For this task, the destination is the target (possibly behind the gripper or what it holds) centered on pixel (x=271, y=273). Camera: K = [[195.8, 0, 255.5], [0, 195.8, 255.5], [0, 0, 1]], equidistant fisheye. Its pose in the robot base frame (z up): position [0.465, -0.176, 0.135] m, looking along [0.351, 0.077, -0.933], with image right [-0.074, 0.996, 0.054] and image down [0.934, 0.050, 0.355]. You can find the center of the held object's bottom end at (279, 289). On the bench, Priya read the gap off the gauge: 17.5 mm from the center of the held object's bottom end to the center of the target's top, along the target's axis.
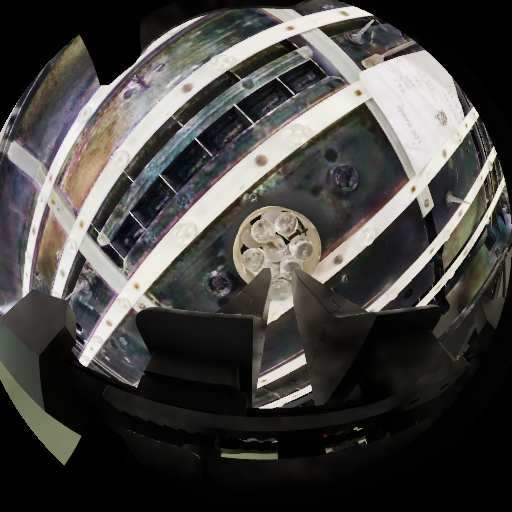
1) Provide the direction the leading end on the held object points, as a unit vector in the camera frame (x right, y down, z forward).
[0.02, -0.41, 0.91]
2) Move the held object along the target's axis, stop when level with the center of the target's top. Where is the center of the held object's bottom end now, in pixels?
(275, 276)
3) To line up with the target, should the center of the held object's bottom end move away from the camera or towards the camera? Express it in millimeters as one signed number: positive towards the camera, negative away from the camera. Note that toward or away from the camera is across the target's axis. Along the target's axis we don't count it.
3.7
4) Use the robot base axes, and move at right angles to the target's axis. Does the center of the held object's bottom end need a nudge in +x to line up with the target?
No
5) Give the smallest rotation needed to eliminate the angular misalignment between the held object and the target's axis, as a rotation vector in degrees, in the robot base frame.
[-4, -4, 0]
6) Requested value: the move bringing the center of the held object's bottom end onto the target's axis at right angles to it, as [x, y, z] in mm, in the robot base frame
[-2.7, -3.4, 0.0]
